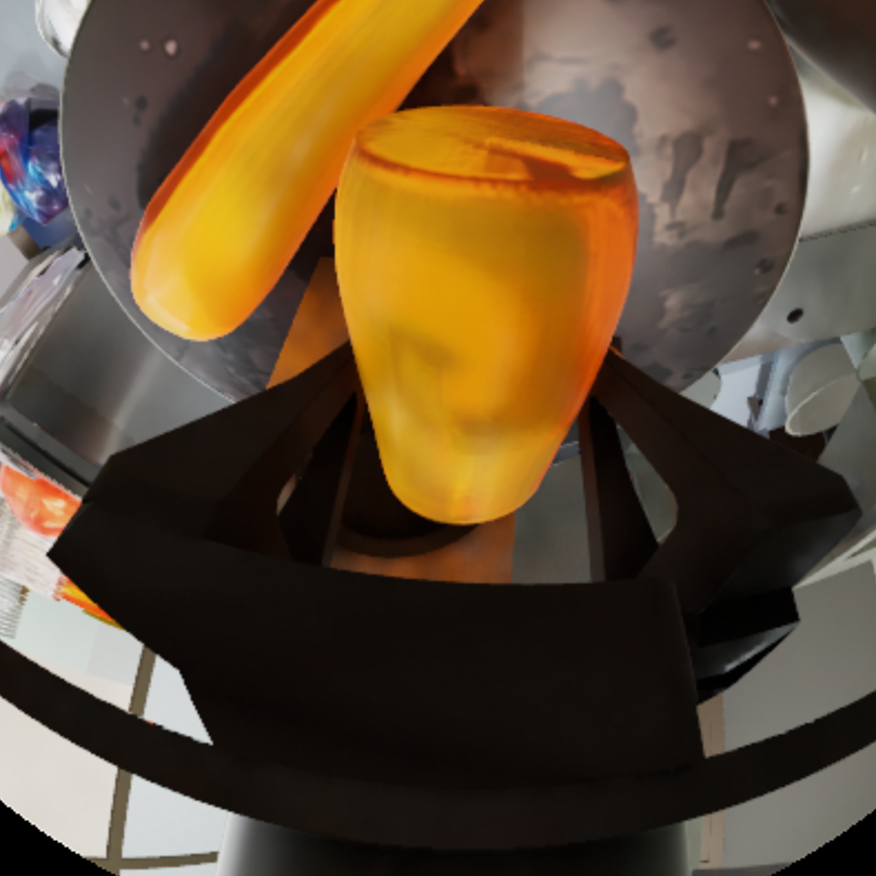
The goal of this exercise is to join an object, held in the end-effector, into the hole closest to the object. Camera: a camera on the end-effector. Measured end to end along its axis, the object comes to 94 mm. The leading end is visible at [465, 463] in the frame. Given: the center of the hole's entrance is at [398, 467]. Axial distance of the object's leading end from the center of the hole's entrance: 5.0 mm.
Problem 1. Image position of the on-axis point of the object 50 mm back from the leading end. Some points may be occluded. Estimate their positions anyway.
[479, 330]
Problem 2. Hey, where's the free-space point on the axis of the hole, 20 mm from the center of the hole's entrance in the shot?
[394, 437]
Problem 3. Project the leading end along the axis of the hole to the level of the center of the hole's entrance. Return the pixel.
[464, 469]
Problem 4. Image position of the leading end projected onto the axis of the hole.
[397, 460]
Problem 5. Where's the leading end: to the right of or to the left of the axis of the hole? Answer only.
right
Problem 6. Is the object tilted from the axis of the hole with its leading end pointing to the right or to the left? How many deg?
left, 2 degrees
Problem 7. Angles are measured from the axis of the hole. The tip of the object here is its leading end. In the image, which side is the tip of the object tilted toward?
Left
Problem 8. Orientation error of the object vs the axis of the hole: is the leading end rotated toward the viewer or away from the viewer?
toward
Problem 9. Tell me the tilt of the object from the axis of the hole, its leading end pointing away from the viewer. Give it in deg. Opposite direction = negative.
-11
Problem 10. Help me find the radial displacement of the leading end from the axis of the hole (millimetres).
19 mm
